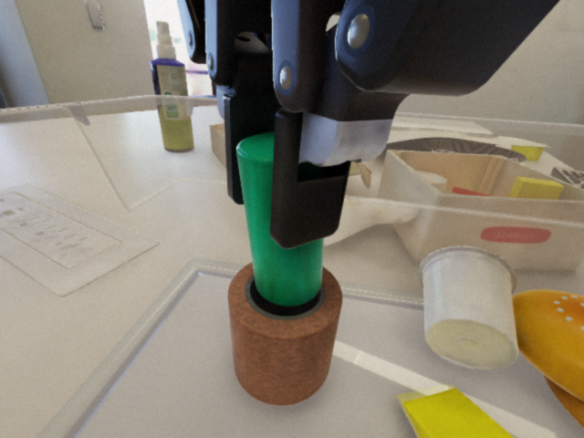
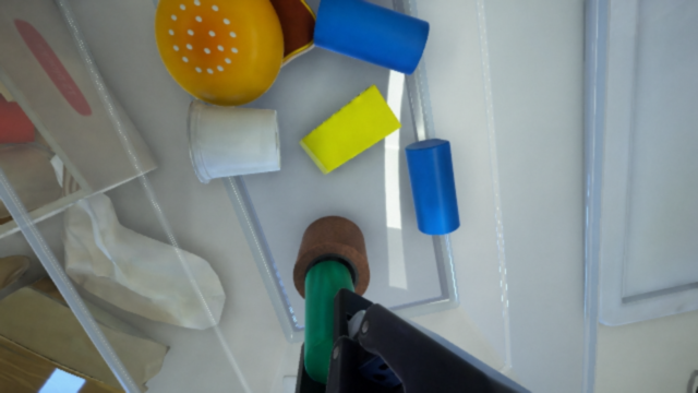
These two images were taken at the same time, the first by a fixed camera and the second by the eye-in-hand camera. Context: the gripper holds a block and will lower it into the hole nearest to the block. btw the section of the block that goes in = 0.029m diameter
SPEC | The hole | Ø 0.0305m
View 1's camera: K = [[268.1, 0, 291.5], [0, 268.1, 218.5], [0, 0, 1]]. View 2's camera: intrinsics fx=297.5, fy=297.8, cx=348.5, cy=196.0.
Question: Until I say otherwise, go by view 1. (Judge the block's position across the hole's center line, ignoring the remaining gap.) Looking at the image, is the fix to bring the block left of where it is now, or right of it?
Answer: The fix is to bring it left.
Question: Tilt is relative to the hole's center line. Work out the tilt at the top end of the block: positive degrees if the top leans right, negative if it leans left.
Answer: -3°
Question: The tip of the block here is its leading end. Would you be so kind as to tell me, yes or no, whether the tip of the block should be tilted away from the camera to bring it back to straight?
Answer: No
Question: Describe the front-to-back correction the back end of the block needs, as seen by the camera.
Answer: Leaning away from the camera
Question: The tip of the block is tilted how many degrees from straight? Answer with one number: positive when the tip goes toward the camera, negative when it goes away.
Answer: -5°
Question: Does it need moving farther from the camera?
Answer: No.
